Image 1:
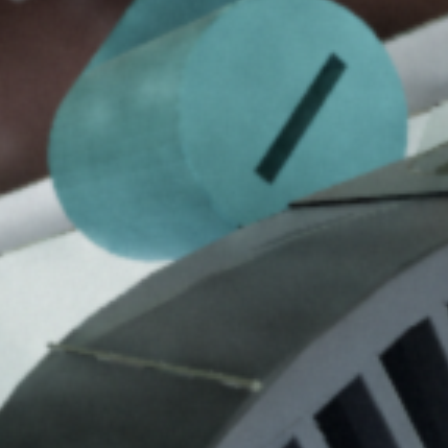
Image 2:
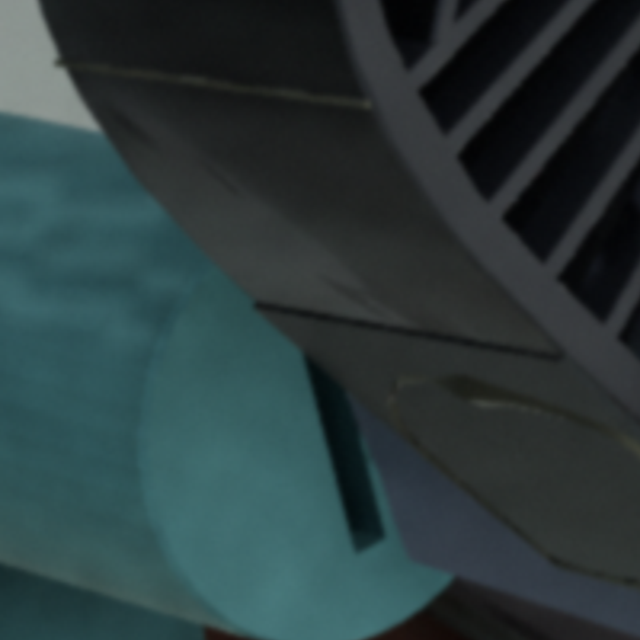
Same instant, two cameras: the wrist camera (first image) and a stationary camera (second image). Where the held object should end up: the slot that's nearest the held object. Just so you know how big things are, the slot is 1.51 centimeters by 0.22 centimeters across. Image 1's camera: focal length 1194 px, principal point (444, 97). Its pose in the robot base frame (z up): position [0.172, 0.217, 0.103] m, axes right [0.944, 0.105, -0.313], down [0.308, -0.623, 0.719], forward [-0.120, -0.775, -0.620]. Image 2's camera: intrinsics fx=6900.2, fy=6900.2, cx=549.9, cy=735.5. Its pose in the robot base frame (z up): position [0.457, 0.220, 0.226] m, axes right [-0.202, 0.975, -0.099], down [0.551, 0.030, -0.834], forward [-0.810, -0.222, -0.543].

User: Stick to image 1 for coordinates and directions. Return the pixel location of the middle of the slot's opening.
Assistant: (302, 116)

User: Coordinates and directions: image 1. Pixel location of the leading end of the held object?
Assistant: (410, 176)

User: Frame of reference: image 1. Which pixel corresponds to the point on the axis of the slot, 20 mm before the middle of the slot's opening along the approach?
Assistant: (420, 85)

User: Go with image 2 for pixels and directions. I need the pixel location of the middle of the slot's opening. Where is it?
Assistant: (338, 422)

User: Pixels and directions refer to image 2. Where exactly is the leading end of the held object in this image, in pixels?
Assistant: (373, 443)

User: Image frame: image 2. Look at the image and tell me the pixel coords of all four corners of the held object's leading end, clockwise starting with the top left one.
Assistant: (322, 335), (338, 324), (424, 549), (409, 560)

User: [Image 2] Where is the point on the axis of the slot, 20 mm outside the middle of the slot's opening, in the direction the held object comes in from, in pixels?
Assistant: (560, 479)

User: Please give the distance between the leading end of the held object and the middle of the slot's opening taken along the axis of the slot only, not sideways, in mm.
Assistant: 13.7 mm

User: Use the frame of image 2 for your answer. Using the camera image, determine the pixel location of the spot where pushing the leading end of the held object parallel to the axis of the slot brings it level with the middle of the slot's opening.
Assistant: (225, 404)

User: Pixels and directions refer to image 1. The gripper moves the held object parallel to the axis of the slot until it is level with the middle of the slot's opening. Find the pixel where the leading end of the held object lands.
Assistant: (331, 189)

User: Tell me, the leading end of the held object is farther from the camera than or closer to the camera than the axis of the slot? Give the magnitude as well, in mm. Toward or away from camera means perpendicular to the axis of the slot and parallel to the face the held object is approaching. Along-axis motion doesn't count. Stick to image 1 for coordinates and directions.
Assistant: farther, 1.5 mm

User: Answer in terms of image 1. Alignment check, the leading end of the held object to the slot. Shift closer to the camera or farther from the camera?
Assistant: closer

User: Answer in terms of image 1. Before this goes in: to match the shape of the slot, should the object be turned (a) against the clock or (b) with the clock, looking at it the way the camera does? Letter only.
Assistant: b

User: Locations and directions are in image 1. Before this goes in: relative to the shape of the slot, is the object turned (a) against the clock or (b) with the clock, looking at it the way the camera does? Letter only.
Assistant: a

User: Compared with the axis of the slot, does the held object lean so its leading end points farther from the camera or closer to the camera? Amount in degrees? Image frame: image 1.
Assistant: closer, 2°

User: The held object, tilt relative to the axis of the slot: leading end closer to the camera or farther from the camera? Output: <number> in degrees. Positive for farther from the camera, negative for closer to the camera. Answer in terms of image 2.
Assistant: -1

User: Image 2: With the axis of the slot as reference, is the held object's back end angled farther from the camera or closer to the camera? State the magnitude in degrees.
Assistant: farther, 1°
